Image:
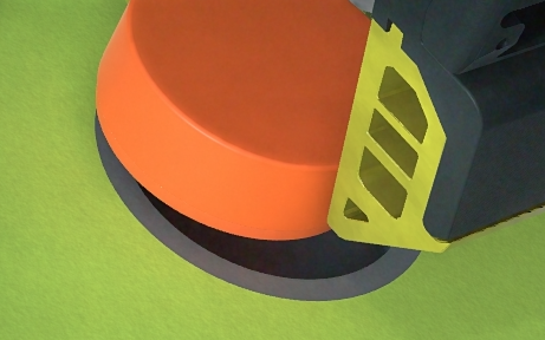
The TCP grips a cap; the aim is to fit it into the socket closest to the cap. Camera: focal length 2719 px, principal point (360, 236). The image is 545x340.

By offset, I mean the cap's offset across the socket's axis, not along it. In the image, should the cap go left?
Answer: No
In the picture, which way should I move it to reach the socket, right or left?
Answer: right
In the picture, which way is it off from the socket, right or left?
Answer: left
